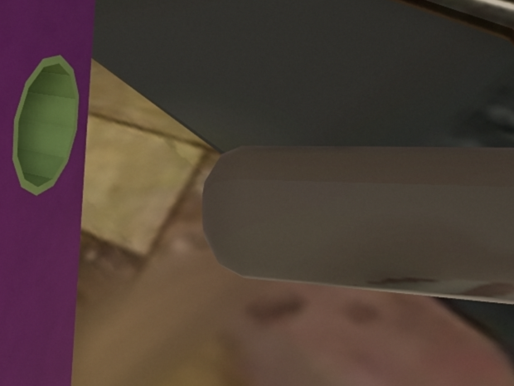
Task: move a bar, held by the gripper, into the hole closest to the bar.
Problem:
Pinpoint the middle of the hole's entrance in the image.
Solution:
(48, 125)

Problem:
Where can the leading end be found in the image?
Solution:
(202, 208)

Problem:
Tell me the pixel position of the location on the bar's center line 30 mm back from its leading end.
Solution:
(433, 222)

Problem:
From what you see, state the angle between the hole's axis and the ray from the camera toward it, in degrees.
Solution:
64°

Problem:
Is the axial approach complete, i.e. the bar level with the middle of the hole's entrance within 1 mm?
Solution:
no

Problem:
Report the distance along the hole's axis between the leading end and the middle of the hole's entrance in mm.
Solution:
25 mm

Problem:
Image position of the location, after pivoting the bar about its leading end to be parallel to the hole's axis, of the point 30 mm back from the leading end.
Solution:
(432, 259)

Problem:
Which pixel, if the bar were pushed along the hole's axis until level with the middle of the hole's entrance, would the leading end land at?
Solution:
(59, 176)

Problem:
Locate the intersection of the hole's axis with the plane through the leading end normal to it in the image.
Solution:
(199, 152)

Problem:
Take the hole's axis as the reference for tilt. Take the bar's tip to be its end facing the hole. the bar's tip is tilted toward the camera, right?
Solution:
yes

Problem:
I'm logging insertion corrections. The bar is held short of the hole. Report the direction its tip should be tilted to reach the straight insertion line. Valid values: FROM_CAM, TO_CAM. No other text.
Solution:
FROM_CAM

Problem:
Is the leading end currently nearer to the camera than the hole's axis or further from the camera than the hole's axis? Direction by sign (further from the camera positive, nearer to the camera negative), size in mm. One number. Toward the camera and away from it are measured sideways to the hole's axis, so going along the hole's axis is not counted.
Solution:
8

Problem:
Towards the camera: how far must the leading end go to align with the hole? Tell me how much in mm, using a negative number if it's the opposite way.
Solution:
8

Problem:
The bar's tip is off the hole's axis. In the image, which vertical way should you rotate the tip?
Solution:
Up
